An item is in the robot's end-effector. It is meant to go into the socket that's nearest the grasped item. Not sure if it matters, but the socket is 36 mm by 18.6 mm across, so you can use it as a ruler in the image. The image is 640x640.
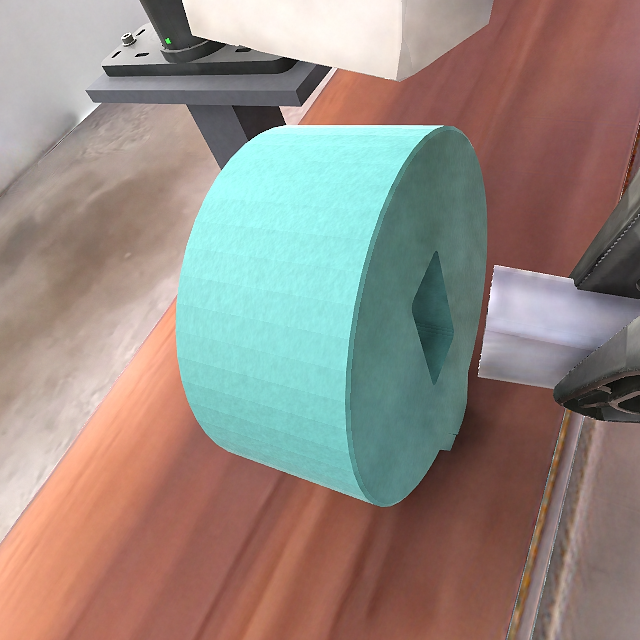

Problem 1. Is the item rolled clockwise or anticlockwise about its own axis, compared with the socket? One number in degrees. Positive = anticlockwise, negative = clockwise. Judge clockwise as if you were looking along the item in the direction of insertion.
9
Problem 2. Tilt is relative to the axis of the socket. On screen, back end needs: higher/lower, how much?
Lower, 2°
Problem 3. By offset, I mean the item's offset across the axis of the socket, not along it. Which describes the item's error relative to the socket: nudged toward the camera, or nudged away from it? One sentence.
It's nudged away from the camera.
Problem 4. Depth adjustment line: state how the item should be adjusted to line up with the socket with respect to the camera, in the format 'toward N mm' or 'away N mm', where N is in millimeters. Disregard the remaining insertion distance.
toward 2.3 mm
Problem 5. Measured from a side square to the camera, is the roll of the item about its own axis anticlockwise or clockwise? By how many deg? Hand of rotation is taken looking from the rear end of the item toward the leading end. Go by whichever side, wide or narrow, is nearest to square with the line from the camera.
26 degrees clockwise
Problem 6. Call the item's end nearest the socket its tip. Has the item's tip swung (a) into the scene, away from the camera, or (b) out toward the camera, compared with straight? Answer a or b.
b
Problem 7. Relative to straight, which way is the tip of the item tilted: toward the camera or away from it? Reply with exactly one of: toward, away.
toward
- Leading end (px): (485, 325)
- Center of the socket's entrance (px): (435, 322)
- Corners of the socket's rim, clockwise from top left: (436, 246), (454, 334), (433, 388), (410, 306)
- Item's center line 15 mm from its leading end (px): (549, 333)
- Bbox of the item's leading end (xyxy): [477, 261, 494, 379]
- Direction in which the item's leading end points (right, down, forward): [-0.95, -0.14, 0.28]
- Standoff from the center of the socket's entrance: 1.20 cm
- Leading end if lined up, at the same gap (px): (482, 330)
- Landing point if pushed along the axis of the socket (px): (438, 317)
